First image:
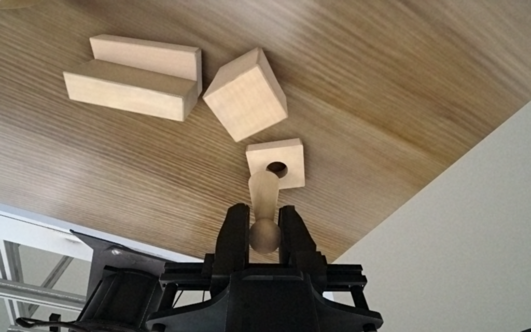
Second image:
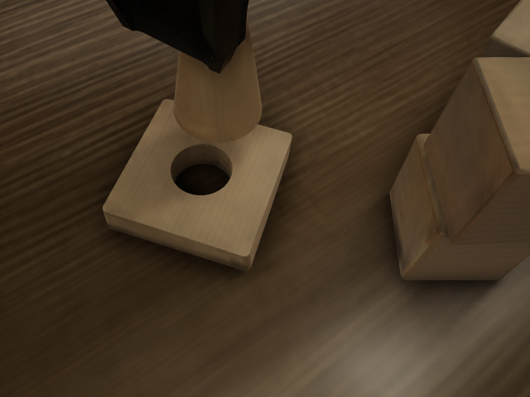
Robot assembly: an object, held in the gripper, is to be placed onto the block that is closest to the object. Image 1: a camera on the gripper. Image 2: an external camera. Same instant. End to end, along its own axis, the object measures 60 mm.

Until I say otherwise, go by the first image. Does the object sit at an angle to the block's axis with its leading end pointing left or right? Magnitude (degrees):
Left, 1.0 degrees
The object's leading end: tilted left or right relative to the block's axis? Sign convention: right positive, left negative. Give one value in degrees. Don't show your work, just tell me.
-1.0
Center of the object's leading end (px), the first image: (264, 183)
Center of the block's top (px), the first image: (277, 170)
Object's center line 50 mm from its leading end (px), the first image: (264, 236)
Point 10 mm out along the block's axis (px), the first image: (277, 177)
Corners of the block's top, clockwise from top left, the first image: (245, 151), (303, 144), (305, 186), (254, 192)
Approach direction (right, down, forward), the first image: [0.01, -0.59, 0.80]
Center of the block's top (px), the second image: (202, 170)
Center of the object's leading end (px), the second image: (218, 108)
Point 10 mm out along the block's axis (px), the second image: (200, 149)
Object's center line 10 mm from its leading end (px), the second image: (217, 82)
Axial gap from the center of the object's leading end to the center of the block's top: 16.3 mm
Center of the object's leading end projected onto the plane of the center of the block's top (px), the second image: (218, 144)
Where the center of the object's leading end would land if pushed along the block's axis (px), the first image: (264, 170)
